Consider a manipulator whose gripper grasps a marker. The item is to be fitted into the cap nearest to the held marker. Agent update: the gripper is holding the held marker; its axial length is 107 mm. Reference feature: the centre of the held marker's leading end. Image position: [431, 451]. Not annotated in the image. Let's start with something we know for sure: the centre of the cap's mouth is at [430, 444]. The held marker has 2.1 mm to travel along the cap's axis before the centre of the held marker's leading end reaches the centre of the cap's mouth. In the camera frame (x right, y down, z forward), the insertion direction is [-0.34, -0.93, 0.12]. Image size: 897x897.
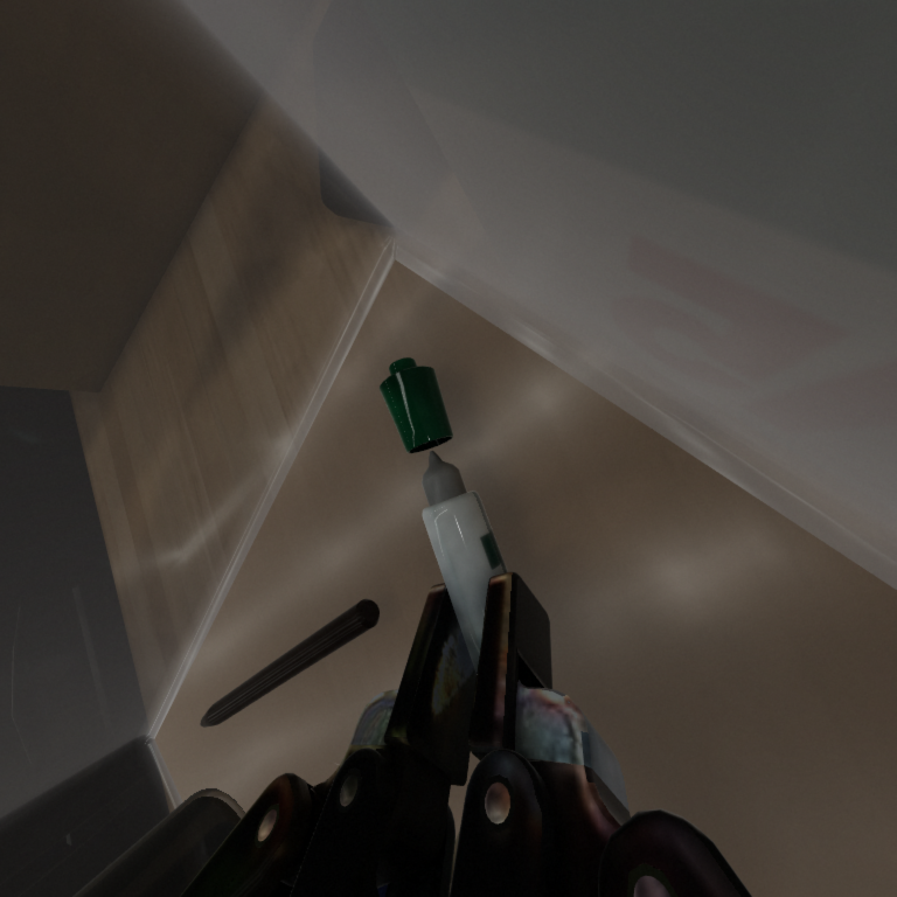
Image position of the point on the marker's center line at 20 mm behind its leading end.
[454, 515]
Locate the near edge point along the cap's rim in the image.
[429, 441]
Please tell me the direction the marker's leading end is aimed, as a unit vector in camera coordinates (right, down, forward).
[-0.34, -0.93, 0.14]
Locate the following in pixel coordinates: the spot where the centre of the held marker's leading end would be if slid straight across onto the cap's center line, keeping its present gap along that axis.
[433, 451]
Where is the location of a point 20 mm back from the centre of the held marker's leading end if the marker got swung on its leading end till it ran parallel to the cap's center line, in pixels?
[454, 515]
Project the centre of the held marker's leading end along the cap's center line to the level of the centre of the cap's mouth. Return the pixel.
[428, 444]
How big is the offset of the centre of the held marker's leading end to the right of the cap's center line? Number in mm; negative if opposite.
-0.4
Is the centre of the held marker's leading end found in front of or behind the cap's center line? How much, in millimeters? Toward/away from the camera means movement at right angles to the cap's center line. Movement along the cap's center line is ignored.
Unclear from this view: somewhere between 6.0 mm in front and 5.0 mm behind. I'd look again from closer, or from another side.
